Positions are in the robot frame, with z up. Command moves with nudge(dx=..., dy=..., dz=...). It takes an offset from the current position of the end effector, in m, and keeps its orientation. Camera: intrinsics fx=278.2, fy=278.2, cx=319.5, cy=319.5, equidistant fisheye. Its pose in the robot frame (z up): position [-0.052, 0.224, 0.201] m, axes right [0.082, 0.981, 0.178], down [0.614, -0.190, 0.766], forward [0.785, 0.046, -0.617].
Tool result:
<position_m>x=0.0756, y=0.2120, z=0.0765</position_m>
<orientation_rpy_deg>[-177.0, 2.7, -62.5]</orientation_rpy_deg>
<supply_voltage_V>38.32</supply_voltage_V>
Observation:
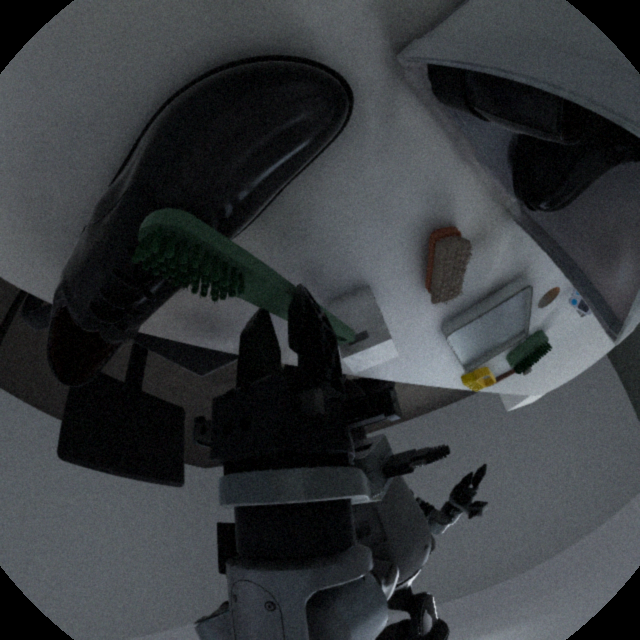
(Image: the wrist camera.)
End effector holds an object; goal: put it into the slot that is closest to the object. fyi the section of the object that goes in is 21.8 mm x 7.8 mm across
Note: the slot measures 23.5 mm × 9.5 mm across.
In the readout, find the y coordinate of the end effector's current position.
0.2120 m
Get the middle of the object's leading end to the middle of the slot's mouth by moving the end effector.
nudge(dx=0.0075, dy=0.0094, dz=-0.0037)
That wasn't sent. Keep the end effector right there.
nudge(dx=0.0000, dy=0.0000, dz=0.0000)
